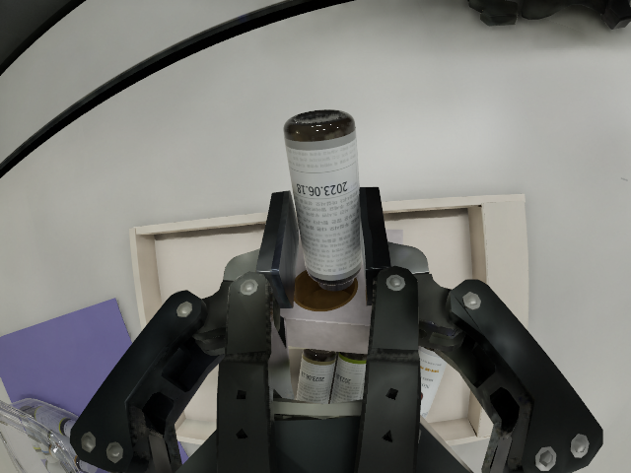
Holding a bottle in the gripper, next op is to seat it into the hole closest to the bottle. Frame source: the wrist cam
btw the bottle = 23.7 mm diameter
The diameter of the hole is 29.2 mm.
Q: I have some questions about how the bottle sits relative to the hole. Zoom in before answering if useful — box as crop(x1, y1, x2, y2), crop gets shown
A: crop(170, 70, 470, 370)
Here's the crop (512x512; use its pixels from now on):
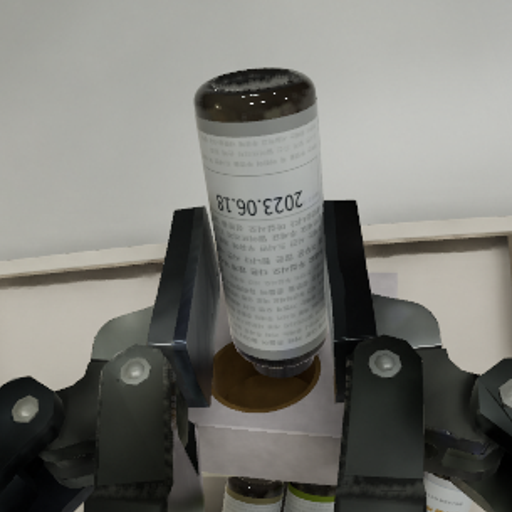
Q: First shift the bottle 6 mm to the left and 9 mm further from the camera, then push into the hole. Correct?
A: Yes. It's already straight, so go ahead.
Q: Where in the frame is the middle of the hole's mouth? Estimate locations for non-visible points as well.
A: (262, 369)
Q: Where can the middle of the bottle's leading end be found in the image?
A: (282, 355)
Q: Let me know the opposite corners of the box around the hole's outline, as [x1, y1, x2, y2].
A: [211, 335, 315, 408]
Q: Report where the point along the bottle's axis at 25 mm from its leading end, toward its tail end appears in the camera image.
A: (274, 272)
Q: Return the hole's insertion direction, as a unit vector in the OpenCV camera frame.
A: [0.13, 0.81, 0.57]
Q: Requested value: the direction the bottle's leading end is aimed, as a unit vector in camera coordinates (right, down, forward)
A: [0.11, 0.82, 0.57]
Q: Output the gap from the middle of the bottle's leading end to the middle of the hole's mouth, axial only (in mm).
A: 12
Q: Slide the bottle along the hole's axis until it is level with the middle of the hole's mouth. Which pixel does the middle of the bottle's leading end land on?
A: (286, 389)
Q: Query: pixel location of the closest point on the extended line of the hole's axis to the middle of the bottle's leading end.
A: (257, 336)
